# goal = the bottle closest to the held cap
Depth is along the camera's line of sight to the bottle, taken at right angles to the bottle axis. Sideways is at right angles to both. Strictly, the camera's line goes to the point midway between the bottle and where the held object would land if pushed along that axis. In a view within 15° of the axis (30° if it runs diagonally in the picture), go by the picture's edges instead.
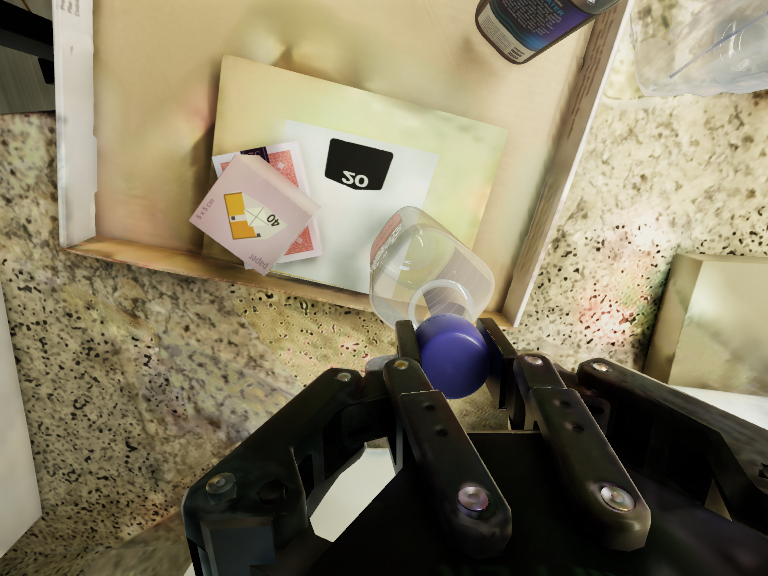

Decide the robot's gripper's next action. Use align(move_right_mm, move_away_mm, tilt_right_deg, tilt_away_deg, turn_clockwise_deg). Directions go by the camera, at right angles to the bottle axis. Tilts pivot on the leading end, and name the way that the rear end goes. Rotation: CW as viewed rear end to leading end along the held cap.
align(4.5, -1.9, 0, 2, 0)
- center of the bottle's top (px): [447, 326]
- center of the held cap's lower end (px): [444, 344]
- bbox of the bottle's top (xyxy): [422, 302, 472, 348]
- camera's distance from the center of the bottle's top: 18.0 cm
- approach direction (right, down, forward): [-0.03, -0.31, 0.95]
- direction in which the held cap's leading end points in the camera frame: [-0.01, -0.27, 0.96]
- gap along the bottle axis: 11 mm
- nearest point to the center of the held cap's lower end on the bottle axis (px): [452, 336]
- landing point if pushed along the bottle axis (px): [440, 333]
